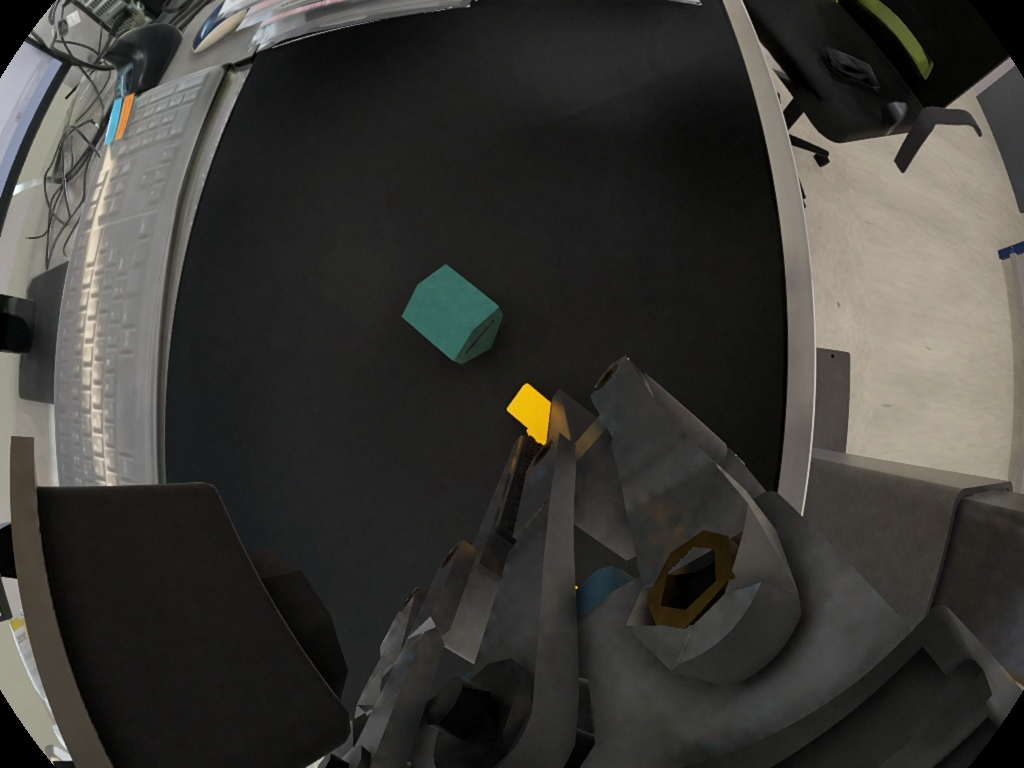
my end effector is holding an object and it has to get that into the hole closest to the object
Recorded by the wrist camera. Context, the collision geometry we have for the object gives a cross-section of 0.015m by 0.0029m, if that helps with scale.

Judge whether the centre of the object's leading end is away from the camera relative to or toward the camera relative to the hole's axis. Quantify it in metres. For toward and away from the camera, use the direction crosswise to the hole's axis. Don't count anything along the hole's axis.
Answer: 0.0030 m away

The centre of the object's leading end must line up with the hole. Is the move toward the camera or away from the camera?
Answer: Toward

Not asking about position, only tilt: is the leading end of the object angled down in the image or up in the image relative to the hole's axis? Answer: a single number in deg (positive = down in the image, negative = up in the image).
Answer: 0

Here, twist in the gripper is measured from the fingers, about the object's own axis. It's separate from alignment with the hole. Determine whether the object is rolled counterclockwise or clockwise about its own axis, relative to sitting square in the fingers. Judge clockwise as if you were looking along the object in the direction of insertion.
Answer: Counterclockwise

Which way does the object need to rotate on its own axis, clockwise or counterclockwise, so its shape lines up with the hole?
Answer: Clockwise

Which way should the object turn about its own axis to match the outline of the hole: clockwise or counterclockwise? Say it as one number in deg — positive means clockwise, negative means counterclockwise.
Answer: 32

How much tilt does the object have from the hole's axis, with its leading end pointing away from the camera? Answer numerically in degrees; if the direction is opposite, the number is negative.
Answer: 3

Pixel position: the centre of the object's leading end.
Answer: (515, 396)

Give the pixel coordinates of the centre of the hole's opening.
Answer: (479, 336)

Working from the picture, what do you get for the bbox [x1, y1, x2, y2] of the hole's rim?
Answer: [466, 321, 493, 352]

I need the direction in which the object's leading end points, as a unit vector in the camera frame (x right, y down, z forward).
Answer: [-0.76, -0.64, 0.14]

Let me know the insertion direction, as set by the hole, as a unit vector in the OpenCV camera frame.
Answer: [-0.76, -0.64, 0.09]

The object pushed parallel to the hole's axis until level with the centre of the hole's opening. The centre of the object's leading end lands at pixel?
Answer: (466, 355)

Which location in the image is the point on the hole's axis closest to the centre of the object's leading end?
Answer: (529, 379)
